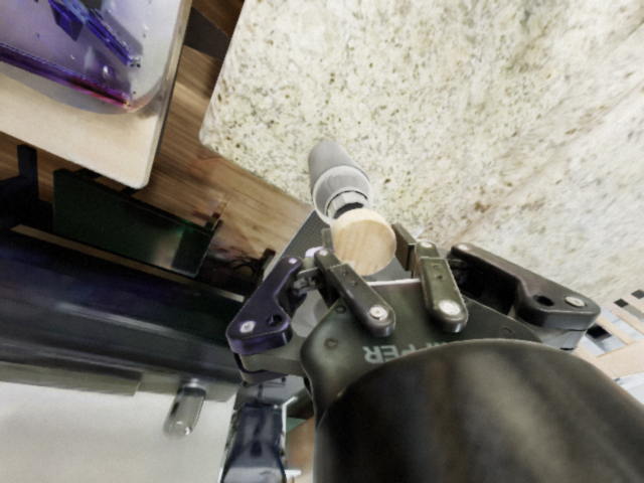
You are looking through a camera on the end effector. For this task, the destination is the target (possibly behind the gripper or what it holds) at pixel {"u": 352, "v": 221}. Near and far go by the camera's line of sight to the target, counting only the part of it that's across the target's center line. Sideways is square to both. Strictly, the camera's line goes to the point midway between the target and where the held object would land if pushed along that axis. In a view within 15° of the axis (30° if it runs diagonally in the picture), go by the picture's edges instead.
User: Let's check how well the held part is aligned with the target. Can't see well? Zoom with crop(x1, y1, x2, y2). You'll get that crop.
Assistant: crop(300, 170, 410, 280)
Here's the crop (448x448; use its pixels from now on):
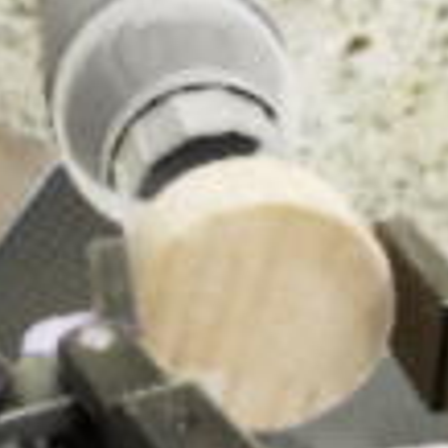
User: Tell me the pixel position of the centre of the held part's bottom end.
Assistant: [240, 272]
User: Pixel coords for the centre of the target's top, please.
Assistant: [215, 209]
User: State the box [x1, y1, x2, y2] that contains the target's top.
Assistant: [123, 123, 306, 286]
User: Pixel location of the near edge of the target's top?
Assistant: [182, 131]
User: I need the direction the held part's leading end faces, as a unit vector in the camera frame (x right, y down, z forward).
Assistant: [-0.03, -0.43, 0.90]
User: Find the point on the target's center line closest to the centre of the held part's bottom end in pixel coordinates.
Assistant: [240, 269]
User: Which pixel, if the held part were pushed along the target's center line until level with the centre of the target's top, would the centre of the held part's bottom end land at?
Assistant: [214, 211]
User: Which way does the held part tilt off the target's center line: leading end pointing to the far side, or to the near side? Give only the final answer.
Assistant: far side
